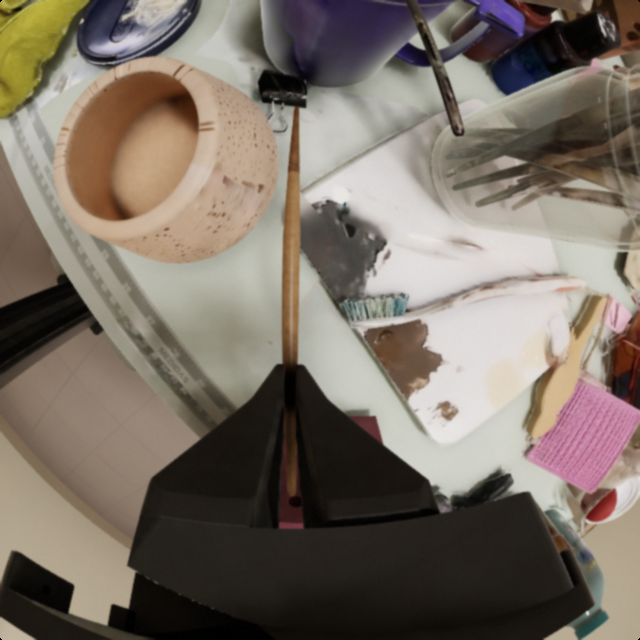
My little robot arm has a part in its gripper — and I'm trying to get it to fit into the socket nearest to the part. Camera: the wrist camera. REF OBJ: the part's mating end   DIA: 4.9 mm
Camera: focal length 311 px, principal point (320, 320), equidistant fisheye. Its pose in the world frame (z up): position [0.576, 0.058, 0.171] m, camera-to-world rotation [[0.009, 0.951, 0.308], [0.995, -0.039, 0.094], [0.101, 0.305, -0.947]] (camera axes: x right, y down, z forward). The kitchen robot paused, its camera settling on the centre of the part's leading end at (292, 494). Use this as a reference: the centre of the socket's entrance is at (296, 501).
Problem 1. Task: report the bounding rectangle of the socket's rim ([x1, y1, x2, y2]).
[288, 496, 303, 507]
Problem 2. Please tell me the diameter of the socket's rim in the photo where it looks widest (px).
15 px
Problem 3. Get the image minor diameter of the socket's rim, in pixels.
11 px
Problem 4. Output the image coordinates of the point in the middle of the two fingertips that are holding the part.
(290, 376)
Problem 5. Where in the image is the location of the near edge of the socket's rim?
(296, 507)
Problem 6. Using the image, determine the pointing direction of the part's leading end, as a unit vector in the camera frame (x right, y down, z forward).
[-0.02, 0.99, 0.13]
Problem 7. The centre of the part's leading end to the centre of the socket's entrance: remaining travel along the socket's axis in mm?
5 mm
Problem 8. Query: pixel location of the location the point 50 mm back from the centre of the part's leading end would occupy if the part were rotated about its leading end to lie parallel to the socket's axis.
(289, 406)
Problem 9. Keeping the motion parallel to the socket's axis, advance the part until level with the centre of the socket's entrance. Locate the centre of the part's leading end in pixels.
(292, 501)
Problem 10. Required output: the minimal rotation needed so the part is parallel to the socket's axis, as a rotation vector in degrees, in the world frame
[0, 10, 1]
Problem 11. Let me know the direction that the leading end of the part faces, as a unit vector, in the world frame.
[0.98, -0.05, 0.17]
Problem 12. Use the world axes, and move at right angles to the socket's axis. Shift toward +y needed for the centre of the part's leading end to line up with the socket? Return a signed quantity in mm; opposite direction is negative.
2
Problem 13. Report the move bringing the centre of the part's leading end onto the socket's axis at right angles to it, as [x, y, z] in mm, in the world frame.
[0.1, 1.8, 0.2]
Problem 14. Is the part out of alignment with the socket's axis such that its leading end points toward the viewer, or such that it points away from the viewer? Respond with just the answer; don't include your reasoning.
toward
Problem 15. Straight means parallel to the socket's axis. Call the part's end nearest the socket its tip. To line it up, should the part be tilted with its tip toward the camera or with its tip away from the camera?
Tilt it 10.0° with its tip away from the camera.
